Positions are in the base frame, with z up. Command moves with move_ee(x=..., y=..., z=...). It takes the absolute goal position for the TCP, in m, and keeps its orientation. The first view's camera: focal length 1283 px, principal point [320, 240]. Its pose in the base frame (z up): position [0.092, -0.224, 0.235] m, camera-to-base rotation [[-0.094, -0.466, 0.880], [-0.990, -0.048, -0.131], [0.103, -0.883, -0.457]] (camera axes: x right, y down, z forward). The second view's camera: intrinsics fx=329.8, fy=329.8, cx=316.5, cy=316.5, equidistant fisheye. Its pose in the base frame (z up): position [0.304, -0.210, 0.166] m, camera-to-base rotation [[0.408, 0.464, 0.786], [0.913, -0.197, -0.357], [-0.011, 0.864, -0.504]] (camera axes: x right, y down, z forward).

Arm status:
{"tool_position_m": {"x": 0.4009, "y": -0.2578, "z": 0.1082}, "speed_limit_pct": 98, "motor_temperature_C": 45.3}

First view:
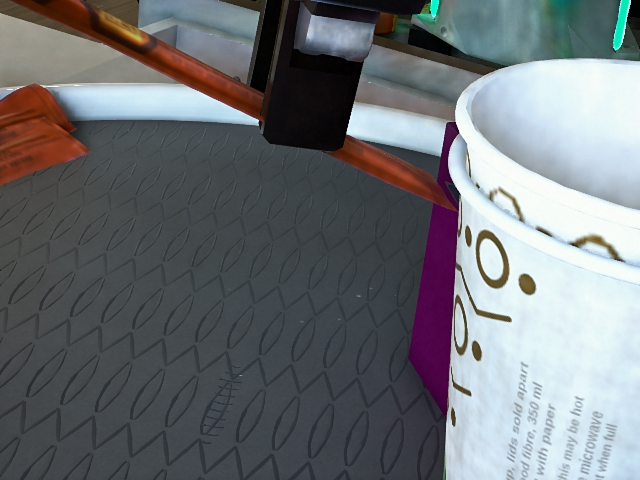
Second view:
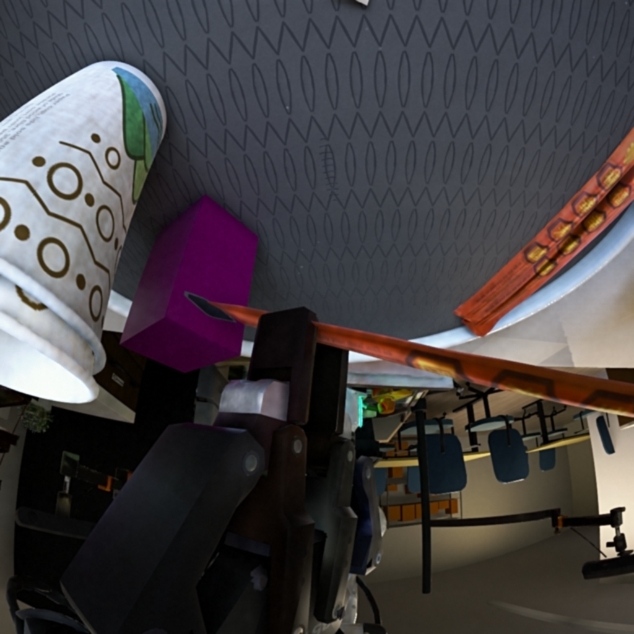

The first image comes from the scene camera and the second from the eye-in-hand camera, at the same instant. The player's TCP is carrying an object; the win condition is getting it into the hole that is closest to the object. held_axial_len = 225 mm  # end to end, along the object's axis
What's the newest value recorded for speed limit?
98%
